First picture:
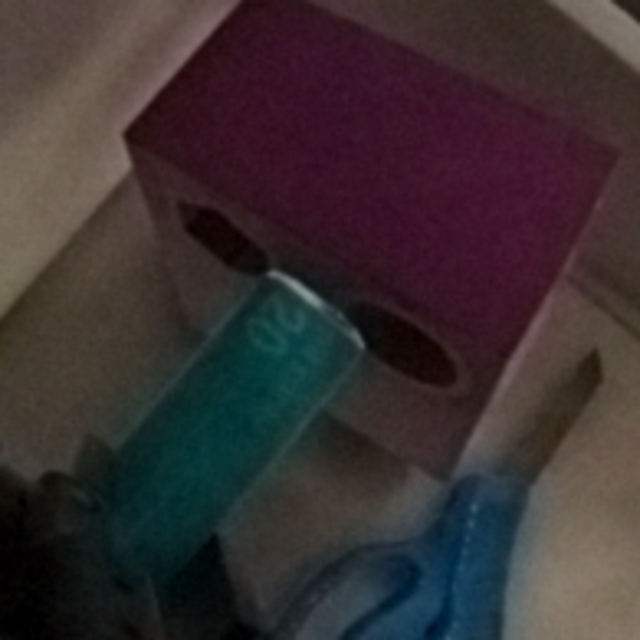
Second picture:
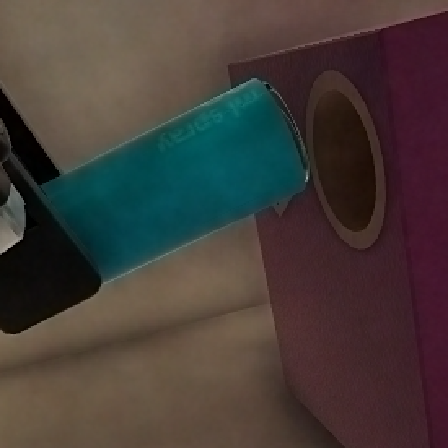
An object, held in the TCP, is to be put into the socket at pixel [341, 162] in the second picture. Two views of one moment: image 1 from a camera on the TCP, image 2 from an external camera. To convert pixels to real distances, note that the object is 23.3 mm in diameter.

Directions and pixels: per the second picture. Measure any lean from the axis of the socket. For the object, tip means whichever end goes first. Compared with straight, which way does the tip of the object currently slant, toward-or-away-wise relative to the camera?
Toward the camera
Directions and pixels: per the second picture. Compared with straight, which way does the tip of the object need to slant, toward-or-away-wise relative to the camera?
Away from the camera
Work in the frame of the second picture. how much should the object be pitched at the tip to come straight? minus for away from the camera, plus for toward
-8°
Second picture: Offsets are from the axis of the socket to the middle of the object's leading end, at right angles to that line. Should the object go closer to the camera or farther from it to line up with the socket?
Closer
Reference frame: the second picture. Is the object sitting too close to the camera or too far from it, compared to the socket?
Too far
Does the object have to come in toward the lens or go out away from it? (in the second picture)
in
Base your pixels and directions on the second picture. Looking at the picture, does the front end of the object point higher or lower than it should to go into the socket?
higher
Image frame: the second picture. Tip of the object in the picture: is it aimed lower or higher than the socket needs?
higher
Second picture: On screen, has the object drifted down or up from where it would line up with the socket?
Up
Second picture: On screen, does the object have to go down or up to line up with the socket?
Down
